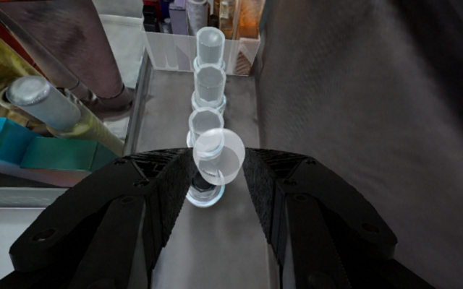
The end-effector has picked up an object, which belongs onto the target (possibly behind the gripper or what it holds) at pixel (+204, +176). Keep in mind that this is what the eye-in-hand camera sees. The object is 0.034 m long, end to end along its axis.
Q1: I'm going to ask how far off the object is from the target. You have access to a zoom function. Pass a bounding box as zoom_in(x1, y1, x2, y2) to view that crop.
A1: zoom_in(170, 110, 270, 210)
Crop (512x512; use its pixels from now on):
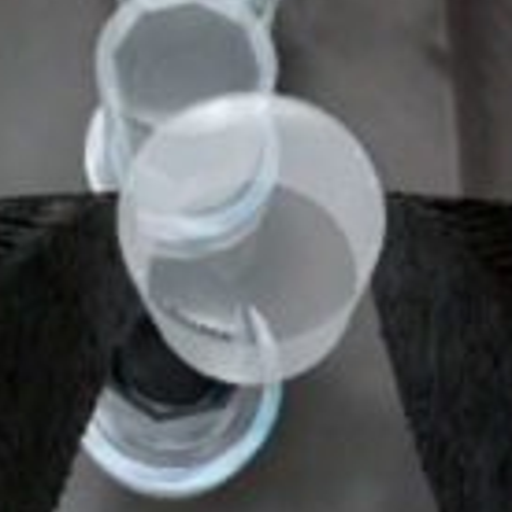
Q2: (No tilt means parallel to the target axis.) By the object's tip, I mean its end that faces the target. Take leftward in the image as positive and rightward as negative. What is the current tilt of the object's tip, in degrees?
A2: -5°
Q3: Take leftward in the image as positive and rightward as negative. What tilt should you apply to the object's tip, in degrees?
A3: 5°
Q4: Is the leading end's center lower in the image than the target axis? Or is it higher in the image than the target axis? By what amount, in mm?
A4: higher, 7 mm
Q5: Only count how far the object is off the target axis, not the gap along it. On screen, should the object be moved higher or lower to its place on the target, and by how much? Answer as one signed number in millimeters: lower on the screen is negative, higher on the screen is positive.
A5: -7 mm
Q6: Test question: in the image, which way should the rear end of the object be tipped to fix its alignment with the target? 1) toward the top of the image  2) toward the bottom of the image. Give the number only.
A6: 1
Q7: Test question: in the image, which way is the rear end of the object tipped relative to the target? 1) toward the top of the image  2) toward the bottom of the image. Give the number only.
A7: 2
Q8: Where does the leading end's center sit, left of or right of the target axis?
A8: right
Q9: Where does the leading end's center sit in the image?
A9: [253, 279]
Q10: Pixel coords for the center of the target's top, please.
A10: [176, 338]
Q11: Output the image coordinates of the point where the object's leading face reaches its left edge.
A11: [147, 277]
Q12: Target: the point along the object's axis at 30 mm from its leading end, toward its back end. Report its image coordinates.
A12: [252, 220]
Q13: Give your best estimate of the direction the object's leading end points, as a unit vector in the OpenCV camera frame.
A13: [-0.06, 0.34, 0.94]
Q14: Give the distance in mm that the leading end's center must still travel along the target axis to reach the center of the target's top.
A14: Unclear when looking along the axis: probably 3 to 19 mm. A look from the side would settle it.
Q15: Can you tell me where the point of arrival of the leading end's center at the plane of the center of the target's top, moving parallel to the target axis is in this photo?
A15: [247, 296]
